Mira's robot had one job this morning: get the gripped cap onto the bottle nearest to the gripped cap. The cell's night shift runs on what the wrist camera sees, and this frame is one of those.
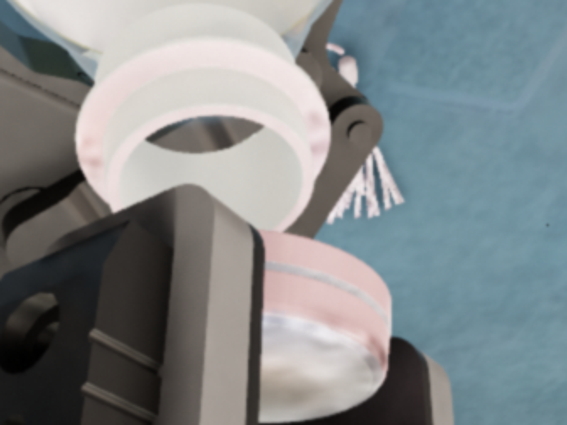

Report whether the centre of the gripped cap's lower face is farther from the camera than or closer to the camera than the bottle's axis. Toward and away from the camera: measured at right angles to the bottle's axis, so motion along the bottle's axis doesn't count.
closer

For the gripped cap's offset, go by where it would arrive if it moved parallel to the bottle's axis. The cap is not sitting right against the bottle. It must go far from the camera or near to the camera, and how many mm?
Far from the camera, by 3.8 mm.

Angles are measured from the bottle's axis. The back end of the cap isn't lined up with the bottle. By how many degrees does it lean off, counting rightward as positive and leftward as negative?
-12°

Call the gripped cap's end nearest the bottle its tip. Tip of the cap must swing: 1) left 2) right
1

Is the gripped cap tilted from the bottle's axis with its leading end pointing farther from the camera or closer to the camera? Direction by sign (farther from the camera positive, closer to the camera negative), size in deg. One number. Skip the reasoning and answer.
-11

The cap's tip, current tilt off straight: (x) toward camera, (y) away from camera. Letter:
x

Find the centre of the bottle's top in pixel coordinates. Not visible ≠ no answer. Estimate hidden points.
(213, 187)

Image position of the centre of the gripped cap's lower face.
(254, 300)

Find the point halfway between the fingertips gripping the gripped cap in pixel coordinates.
(258, 367)

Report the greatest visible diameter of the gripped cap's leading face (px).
278

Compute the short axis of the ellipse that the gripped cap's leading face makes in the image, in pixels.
129

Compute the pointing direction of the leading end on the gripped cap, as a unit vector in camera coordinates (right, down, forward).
[0.02, -0.87, 0.49]

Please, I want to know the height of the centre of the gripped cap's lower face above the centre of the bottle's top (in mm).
21.3

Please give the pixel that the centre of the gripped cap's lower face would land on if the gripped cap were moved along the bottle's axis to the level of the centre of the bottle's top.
(230, 161)
